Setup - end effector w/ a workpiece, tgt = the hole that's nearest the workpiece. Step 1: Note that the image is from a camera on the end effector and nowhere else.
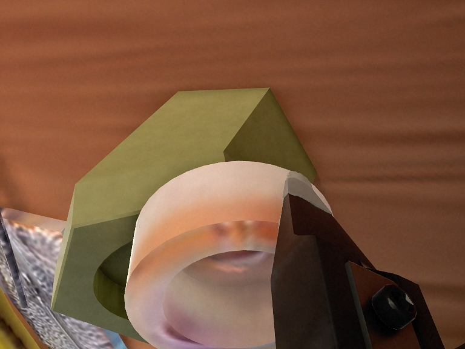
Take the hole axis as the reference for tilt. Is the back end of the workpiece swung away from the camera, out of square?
No
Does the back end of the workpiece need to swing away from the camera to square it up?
Yes
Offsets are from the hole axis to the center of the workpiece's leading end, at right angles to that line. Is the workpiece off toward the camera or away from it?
toward
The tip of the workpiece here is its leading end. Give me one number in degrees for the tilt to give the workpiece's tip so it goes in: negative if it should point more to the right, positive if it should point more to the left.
+6°
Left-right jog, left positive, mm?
16 mm
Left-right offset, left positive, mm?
-16 mm
